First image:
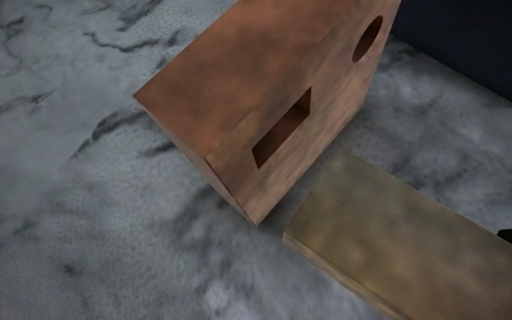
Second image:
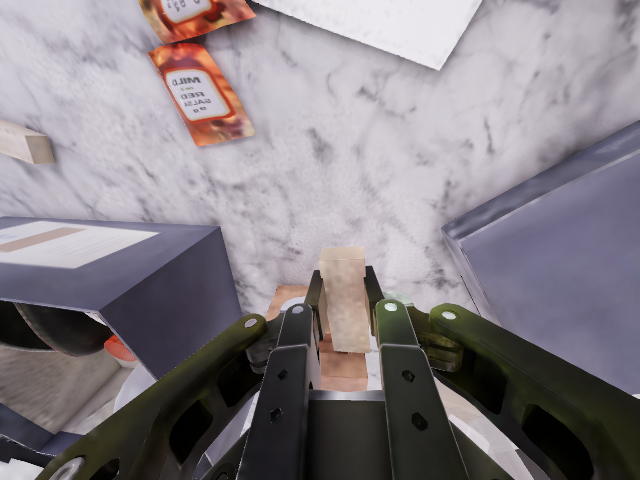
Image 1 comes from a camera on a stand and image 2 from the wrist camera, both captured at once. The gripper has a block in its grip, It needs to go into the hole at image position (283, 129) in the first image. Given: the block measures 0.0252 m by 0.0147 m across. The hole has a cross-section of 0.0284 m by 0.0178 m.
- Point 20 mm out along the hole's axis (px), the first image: (332, 165)
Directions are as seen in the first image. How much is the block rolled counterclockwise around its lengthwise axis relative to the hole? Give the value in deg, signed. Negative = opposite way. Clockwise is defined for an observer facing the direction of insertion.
-5
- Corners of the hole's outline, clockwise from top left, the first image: (311, 85), (309, 114), (258, 169), (251, 149)
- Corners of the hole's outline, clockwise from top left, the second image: (316, 333), (347, 334), (348, 354), (314, 352)
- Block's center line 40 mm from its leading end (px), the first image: (469, 297)
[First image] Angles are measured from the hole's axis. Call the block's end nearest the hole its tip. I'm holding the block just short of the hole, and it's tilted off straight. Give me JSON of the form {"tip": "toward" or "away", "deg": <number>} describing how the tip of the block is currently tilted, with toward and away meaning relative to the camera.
{"tip": "toward", "deg": 4}
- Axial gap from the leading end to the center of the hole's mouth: 23 mm
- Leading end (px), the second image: (352, 342)
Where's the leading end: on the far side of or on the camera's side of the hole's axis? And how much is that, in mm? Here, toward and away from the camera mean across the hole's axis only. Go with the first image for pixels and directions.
Camera's side, 19 mm
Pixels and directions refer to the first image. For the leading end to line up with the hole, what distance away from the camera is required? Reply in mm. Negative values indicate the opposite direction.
+19
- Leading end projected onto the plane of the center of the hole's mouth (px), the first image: (245, 144)
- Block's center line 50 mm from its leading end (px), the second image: (345, 288)
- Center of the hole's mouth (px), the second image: (331, 342)
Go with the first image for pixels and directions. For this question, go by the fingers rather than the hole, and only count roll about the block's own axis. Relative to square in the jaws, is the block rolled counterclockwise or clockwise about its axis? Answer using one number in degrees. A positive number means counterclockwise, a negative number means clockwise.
-5
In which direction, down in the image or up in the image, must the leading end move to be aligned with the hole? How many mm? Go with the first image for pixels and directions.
Up, 10 mm
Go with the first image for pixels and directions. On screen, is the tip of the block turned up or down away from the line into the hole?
down
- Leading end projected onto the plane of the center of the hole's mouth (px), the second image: (350, 361)
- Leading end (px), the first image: (310, 195)
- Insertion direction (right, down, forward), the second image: [0.04, 0.89, 0.45]
